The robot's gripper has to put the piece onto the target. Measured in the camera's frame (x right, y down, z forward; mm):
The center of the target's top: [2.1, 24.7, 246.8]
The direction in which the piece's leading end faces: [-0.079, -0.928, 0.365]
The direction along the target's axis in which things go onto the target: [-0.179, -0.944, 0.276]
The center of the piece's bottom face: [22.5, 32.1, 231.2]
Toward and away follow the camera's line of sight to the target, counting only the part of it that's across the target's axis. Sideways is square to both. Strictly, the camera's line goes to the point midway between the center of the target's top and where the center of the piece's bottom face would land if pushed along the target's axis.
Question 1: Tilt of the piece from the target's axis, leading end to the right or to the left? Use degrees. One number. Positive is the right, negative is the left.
5
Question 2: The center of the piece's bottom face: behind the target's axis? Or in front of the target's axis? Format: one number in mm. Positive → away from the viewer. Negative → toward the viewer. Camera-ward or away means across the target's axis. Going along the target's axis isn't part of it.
-11
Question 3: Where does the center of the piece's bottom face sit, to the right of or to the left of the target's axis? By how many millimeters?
Right, 19 mm
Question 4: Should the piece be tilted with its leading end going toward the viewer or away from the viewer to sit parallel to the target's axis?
Toward
